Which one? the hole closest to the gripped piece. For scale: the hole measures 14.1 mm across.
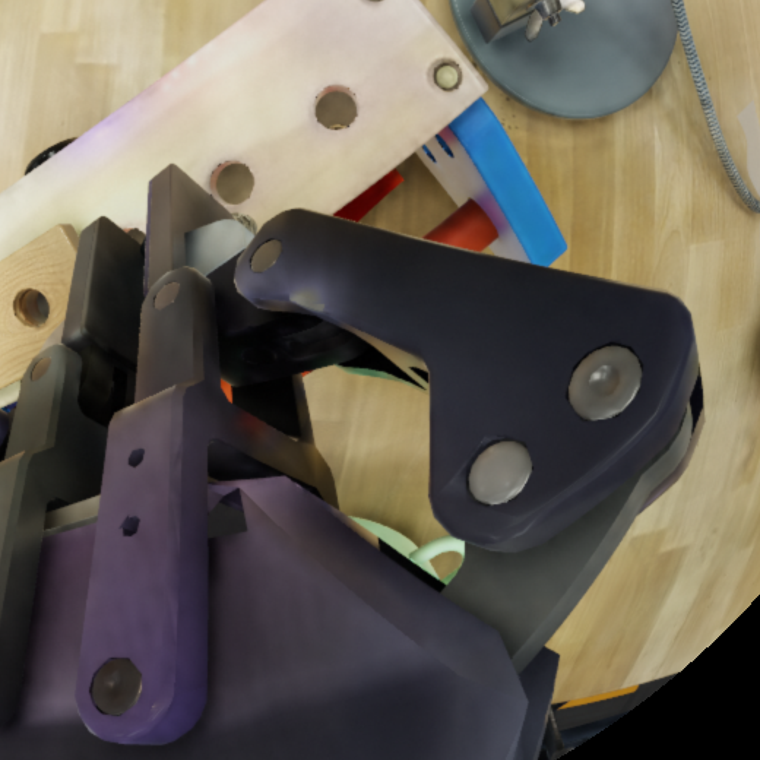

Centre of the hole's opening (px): x=231, y=183
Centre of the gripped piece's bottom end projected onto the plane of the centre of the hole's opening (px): x=247, y=227
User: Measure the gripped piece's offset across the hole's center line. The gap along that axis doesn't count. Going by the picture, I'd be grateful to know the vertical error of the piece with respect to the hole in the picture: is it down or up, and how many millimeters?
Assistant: Down, 14.2 mm
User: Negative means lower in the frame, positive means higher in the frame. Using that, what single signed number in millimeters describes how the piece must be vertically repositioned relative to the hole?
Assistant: +14.2 mm
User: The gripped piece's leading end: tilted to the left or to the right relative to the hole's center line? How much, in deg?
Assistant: Hard to tell from this view: somewhere between 20° left and 38° right. I'd look again from closer, or from another side.
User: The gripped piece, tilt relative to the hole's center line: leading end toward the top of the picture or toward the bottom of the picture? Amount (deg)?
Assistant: Unclear from this view: somewhere between 11° up and 48° down. I'd look again from closer, or from another side.
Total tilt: 10°
